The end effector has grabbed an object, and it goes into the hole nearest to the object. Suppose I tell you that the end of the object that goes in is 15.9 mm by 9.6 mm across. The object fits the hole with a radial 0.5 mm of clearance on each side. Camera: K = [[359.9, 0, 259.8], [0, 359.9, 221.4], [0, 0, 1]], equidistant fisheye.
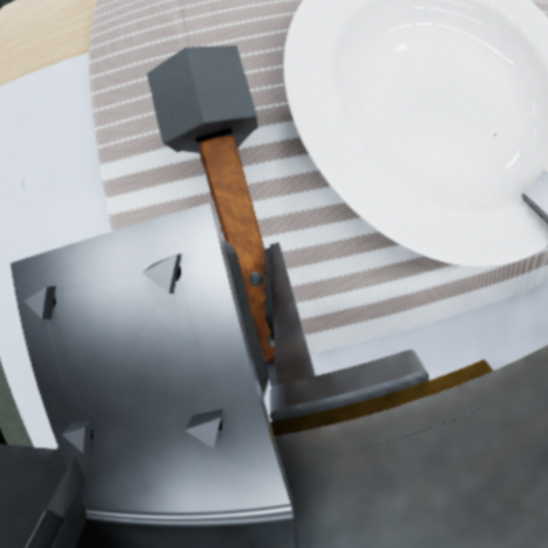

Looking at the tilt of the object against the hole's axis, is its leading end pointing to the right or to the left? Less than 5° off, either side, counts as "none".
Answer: none
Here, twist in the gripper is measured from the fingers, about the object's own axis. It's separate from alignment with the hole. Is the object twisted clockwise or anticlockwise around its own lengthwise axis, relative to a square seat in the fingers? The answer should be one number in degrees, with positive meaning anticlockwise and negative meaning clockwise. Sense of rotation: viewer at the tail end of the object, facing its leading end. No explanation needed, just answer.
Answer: -11
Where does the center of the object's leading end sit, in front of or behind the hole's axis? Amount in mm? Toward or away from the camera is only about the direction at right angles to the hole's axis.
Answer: Hard to tell from this view: somewhere between 6.0 mm in front and 5.0 mm behind. I'd look again from closer, or from another side.
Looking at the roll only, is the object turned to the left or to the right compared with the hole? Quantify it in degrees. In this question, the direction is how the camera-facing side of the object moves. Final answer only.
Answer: Right, 8°
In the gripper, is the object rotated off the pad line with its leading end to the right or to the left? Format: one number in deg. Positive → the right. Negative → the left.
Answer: -1
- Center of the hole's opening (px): (213, 135)
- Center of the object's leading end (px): (214, 139)
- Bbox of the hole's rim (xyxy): [195, 128, 232, 142]
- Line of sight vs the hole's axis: 77°
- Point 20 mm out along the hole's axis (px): (225, 179)
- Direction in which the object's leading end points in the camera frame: [-0.28, -0.96, -0.01]
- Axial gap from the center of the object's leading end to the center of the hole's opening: 2.7 mm
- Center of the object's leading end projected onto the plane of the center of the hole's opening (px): (213, 134)
